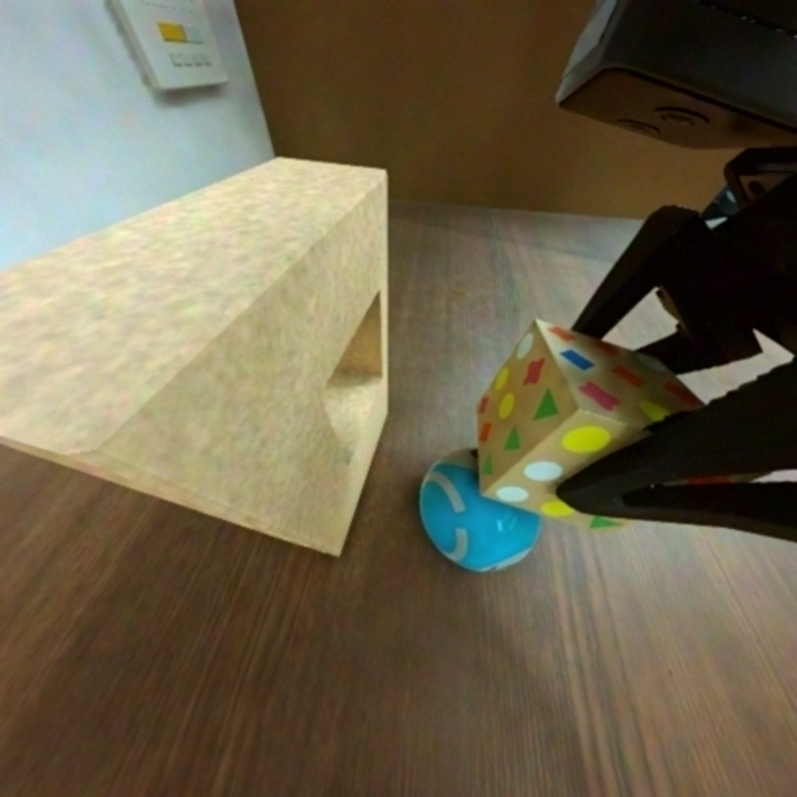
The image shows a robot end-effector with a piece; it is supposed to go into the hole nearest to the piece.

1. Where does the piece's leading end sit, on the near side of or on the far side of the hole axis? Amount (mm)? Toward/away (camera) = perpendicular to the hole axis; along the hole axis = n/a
Unclear from this view: probably between 4.0 mm to the near side and 7.0 mm to the far side. A closer look or another angle would help.
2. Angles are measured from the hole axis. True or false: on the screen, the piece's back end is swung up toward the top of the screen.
False
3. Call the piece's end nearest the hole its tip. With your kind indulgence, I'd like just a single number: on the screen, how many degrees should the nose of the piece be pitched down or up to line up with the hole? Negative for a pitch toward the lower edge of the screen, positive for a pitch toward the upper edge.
-5°
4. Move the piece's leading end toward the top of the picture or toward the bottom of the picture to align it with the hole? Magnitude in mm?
down, 3.8 mm
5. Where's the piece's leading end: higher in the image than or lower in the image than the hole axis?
higher
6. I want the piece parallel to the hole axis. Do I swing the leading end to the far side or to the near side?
far side
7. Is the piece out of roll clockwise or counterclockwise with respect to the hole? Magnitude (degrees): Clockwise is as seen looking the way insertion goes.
clockwise, 11°
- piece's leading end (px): (506, 405)
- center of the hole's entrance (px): (363, 383)
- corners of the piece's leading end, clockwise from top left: (533, 317), (575, 407), (478, 495), (475, 404)
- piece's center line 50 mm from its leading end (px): (619, 441)
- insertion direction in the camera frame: [-0.97, -0.22, 0.12]
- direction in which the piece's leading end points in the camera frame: [-0.95, -0.30, -0.01]
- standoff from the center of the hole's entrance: 61.0 mm
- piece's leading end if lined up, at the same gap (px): (506, 415)
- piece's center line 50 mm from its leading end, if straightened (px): (635, 434)
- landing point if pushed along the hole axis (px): (366, 375)
